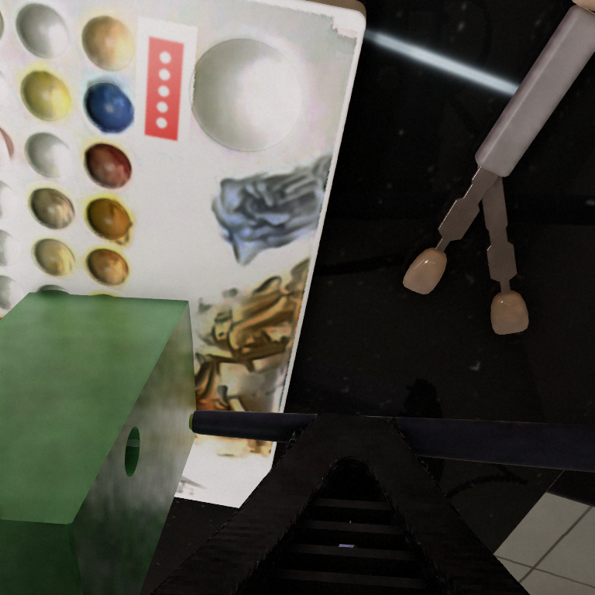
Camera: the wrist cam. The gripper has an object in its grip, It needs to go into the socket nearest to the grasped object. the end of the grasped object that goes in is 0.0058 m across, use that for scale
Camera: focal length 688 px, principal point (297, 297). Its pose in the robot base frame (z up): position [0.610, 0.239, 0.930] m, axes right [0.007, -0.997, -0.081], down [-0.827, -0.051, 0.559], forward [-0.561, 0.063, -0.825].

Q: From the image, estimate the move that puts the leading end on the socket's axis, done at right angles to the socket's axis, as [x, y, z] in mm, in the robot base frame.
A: [0.9, 0.0, 9.9]
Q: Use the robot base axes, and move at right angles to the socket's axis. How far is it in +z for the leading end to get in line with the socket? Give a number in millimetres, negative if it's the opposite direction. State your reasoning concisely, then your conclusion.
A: Move down in the image ≈ 6.5 mm, along [-0.69, 0.00, 0.72]
Move away from the camera ≈ -7.5 mm, along [-0.72, 0.00, -0.69]
z: 6.5 × 0.72 + -7.5 × -0.69 = 9.9 mm
Answer: 9.9
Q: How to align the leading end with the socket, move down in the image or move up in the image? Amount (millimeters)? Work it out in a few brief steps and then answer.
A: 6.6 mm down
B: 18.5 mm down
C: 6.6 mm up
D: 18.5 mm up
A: Leading end at (190, 421), socket at (132, 451)
Gap along the axis ≈ 9.1 mm
Pushed straight in, it lands at (146, 418)
Its miss has a component of 33.8 px up in the image
Scale that way ≈ 5.16 px/mm
Offset = 33.8 / 5.16 = 6.6 mm
Answer: A
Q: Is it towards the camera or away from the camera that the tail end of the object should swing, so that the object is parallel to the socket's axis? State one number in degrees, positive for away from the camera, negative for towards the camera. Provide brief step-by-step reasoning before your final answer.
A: If it were straight, the object would be seen about 78° from end-on
It's seen about 78° from end-on
Its tail end leans 78 - 78 = 0°
Answer: 0
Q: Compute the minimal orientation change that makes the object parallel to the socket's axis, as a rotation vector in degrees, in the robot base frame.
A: [1, 0, 0]
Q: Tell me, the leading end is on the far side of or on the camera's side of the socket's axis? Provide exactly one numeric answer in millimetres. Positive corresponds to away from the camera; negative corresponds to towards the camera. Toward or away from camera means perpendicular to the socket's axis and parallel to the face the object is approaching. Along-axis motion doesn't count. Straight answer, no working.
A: 7.5
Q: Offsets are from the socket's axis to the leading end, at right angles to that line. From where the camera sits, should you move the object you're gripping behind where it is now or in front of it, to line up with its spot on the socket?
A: In front
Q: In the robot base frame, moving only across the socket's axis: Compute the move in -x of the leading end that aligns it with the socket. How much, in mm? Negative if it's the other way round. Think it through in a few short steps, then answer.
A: Move down in the image ≈ 6.5 mm, along [-0.69, 0.00, 0.72]
Move away from the camera ≈ -7.5 mm, along [-0.72, 0.00, -0.69]
x: 6.5 × -0.69 + -7.5 × -0.72 = 0.9 mm
Answer: -0.9
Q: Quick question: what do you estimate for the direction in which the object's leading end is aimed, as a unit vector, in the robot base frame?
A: [0.00, 1.00, -0.01]
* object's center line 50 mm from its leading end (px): (438, 438)
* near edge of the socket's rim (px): (125, 451)
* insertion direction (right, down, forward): [-1.00, -0.05, 0.06]
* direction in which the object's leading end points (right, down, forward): [-1.00, -0.05, 0.07]
